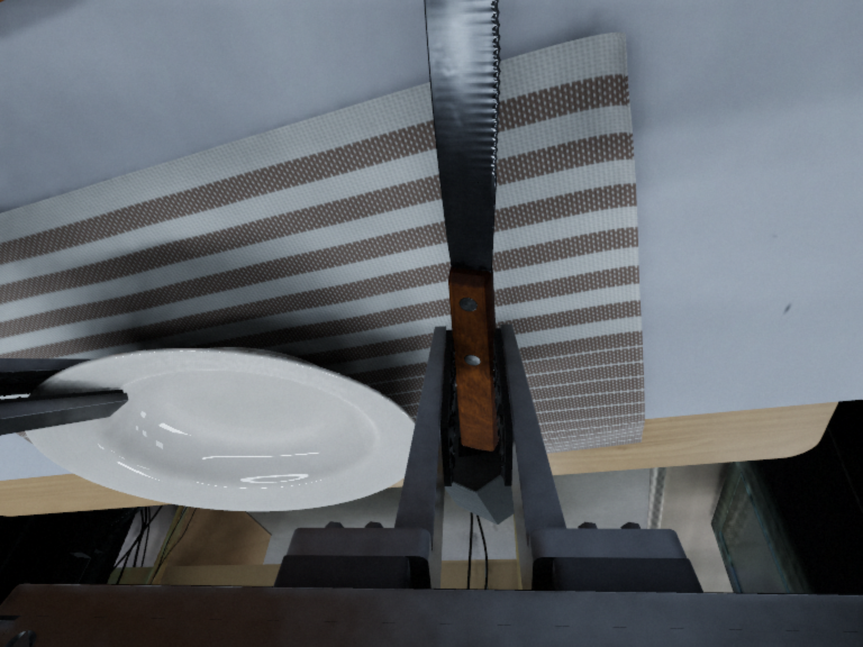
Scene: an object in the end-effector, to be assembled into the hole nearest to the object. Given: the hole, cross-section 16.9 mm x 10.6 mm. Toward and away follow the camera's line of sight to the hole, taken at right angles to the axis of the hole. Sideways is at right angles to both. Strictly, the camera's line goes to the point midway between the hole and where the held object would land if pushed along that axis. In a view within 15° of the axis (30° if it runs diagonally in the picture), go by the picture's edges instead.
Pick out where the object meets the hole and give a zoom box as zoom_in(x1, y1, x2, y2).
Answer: zoom_in(400, 360, 530, 490)
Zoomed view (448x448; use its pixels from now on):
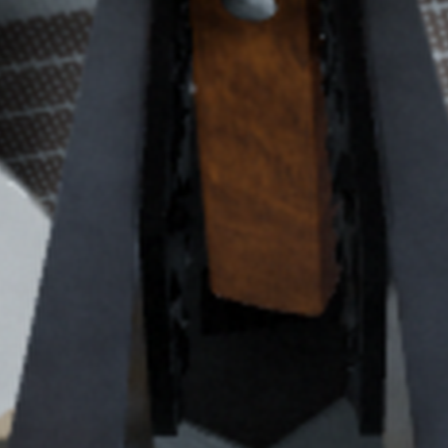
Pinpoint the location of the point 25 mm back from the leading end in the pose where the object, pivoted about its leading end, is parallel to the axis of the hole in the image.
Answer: [215, 171]
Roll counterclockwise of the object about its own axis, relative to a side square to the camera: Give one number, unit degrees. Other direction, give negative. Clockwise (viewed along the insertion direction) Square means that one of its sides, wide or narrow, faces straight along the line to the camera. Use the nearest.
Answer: -14
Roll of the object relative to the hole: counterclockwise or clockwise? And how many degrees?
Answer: 12° clockwise
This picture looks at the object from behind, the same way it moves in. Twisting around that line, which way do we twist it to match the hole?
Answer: Counterclockwise.
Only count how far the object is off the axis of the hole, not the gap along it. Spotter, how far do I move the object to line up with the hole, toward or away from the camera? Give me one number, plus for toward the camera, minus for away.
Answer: -3.4 mm
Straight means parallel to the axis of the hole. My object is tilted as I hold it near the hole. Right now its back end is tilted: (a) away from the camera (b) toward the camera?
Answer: b
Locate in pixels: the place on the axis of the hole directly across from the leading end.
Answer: [248, 272]
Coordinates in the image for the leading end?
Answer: [278, 280]
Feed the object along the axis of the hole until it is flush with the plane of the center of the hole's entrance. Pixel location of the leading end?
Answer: [289, 300]
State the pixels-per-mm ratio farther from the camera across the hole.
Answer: 6.3
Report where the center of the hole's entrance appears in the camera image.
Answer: [260, 292]
